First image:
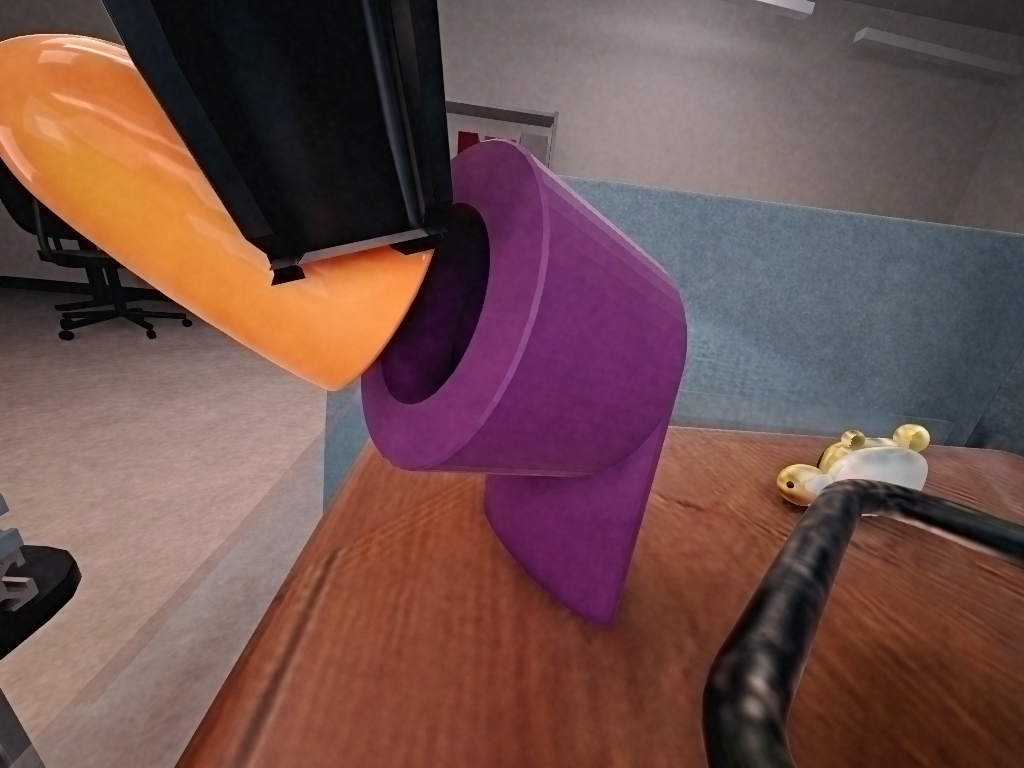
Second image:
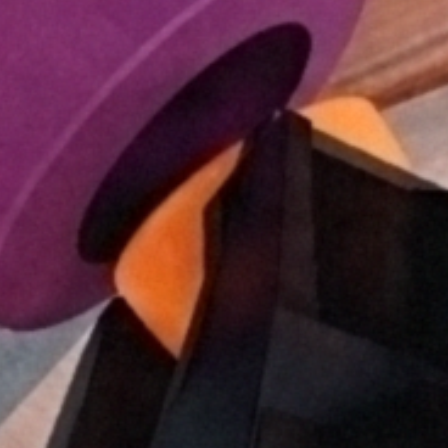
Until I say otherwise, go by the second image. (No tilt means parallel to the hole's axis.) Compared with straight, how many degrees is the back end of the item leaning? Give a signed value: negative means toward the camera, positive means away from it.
-5°

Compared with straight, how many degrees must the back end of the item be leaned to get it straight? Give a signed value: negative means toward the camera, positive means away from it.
+5°

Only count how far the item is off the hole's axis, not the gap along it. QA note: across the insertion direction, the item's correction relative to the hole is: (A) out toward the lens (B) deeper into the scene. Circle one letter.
A

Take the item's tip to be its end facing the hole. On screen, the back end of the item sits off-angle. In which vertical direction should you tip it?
Up

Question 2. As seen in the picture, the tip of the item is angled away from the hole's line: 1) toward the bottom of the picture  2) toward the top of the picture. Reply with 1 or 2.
2
